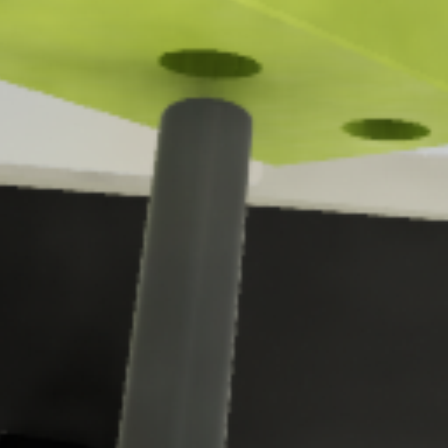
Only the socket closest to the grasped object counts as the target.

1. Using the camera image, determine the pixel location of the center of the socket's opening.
(210, 64)
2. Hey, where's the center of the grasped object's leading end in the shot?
(207, 114)
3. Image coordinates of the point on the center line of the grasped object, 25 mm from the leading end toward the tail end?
(179, 372)
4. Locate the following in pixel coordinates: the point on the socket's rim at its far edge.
(208, 78)
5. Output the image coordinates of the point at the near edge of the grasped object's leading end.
(210, 93)
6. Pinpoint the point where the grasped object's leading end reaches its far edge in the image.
(205, 134)
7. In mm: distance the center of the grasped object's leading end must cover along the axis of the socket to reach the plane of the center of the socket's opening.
2.9 mm
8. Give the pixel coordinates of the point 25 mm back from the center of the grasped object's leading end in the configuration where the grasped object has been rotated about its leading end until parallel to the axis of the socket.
(180, 383)
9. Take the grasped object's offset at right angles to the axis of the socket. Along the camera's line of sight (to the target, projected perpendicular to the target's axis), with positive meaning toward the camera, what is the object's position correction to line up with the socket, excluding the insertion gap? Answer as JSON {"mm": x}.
{"mm": 7.7}
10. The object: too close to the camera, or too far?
Too far
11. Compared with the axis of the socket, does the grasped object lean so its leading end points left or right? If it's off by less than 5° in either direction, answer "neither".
neither
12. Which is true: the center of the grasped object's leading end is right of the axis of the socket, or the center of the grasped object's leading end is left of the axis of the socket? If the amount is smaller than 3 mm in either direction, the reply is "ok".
ok
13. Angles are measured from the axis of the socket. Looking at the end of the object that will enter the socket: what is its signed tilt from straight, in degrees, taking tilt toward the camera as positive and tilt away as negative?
-11.5°
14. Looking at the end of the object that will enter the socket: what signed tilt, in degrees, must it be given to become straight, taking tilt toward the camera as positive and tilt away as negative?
11.5°
